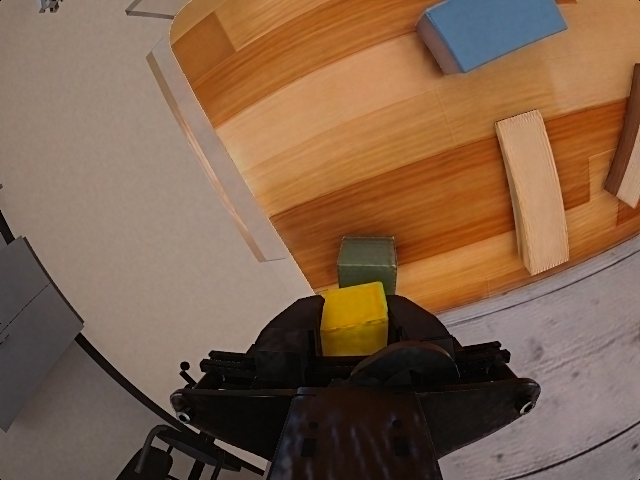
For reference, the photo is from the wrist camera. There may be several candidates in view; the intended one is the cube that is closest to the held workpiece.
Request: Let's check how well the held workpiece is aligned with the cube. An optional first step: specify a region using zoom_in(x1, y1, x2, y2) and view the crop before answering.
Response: zoom_in(280, 220, 450, 390)
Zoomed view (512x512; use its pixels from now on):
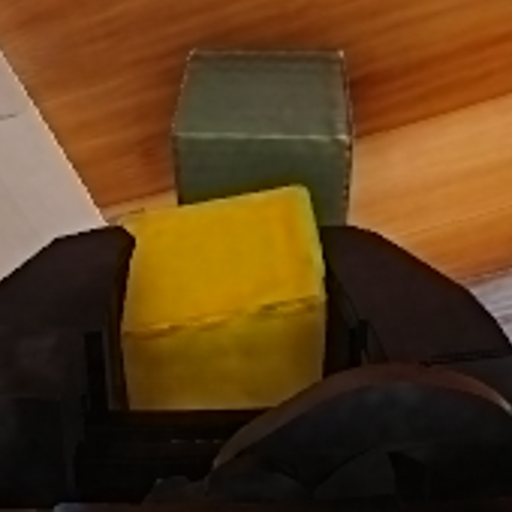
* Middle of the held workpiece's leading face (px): (227, 273)
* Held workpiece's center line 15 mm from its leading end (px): (230, 335)
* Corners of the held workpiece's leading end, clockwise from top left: (116, 213), (305, 179), (328, 326), (158, 354)
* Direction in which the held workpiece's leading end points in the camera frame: [0.08, -0.37, 0.93]
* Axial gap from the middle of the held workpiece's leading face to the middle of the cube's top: 1.6 cm
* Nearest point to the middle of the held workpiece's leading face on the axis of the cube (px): (258, 272)
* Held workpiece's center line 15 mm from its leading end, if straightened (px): (219, 346)
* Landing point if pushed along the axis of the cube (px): (234, 208)

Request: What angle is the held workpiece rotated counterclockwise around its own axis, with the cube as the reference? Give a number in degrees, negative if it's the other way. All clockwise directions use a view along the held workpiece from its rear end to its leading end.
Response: 9.2

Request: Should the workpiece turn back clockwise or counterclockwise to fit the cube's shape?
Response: clockwise

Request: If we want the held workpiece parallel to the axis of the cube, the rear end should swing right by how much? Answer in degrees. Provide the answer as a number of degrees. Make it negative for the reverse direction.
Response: -5.4

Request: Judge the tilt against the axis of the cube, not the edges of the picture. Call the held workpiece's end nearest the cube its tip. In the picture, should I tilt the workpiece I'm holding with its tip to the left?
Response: No

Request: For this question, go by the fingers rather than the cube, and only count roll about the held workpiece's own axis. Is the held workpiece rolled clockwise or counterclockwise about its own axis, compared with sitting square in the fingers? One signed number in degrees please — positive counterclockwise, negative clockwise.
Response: 9.2

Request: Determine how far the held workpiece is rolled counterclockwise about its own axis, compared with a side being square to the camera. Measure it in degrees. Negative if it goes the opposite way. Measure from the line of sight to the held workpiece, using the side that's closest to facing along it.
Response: 8.1

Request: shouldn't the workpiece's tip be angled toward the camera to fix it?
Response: yes

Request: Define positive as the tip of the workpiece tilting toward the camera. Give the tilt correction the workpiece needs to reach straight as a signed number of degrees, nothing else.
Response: 9.4

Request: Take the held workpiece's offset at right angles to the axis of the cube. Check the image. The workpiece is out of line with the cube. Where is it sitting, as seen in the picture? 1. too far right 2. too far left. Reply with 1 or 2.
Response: 2

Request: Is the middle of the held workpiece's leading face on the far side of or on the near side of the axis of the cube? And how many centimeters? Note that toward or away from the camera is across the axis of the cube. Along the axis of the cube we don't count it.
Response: 0.1 cm to the far side
